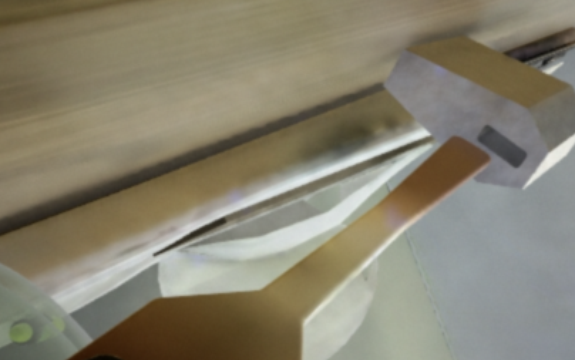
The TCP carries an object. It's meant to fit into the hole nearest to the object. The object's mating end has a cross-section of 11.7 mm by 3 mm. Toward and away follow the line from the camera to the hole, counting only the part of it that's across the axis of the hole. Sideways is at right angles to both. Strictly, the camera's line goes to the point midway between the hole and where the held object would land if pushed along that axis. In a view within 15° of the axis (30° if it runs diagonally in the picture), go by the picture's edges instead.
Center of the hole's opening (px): (501, 146)
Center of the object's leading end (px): (472, 149)
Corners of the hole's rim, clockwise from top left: (486, 123), (528, 154), (517, 169), (475, 139)
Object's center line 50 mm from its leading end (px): (405, 204)
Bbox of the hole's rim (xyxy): [475, 123, 528, 169]
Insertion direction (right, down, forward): [0.52, -0.21, 0.83]
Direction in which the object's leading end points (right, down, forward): [0.44, -0.25, 0.86]
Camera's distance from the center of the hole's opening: 22.5 cm
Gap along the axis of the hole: 18.4 mm
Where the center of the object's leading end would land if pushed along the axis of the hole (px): (495, 136)
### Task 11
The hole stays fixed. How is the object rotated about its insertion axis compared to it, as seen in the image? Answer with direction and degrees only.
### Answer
counterclockwise 4 degrees
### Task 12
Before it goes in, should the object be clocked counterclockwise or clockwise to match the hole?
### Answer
clockwise
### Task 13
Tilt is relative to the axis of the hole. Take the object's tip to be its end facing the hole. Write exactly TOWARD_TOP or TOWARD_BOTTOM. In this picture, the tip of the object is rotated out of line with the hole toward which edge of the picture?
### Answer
TOWARD_TOP
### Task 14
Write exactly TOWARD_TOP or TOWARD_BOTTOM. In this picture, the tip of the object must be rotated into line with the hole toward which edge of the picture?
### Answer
TOWARD_BOTTOM
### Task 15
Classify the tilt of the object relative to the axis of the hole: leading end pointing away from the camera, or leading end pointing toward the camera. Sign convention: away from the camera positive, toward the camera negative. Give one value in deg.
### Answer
3
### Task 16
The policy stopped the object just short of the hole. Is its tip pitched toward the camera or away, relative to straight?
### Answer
Its tip is pitched away from the camera.
